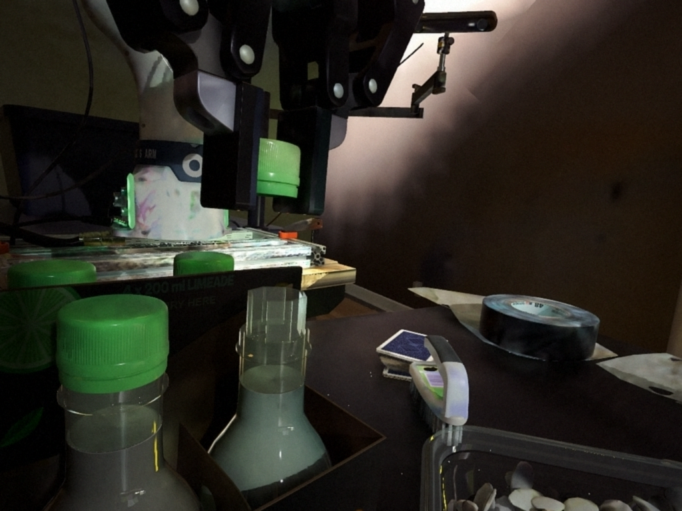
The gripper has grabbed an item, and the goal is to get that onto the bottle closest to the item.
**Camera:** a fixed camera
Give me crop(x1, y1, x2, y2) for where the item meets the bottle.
crop(130, 130, 350, 350)
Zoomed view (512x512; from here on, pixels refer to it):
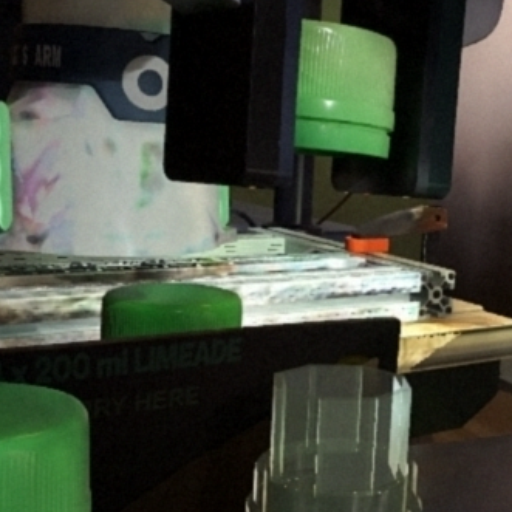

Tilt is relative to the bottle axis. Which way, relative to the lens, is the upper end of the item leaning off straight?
Away from the lens

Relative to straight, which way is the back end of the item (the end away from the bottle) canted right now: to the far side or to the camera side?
Far side

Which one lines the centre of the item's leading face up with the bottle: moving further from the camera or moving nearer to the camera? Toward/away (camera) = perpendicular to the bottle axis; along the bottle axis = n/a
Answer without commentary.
Nearer

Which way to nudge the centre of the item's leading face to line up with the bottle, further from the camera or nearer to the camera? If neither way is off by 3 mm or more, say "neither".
Nearer

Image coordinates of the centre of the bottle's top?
(341, 381)

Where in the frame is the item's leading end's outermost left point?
(220, 144)

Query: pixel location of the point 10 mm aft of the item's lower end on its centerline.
(309, 85)

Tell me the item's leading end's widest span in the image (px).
168 px

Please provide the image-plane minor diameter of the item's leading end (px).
6 px

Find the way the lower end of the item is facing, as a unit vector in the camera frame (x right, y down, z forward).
[-0.08, 0.99, 0.09]

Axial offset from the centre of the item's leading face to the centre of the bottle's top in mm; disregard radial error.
32.6 mm

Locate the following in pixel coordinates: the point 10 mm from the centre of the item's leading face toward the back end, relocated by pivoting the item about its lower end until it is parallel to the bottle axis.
(308, 84)

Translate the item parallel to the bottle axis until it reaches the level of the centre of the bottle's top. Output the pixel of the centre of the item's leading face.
(295, 360)

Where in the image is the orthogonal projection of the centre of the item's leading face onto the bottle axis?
(354, 158)
